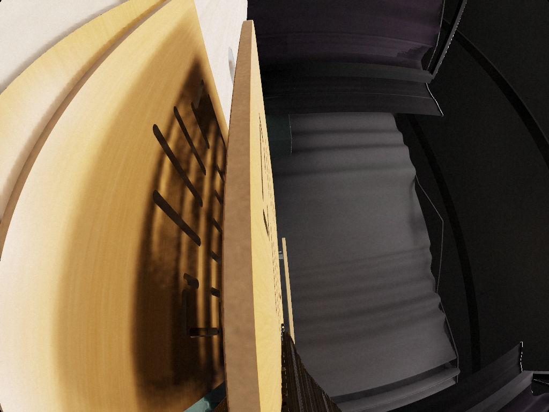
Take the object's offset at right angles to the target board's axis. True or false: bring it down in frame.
False
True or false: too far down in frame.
True
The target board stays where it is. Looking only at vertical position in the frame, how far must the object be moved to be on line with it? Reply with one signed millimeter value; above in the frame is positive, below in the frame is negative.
+10 mm
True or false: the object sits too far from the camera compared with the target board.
True
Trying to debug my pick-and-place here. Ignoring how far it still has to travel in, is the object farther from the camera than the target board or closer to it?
Farther
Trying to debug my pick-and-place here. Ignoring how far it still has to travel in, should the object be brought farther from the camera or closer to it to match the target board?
Closer
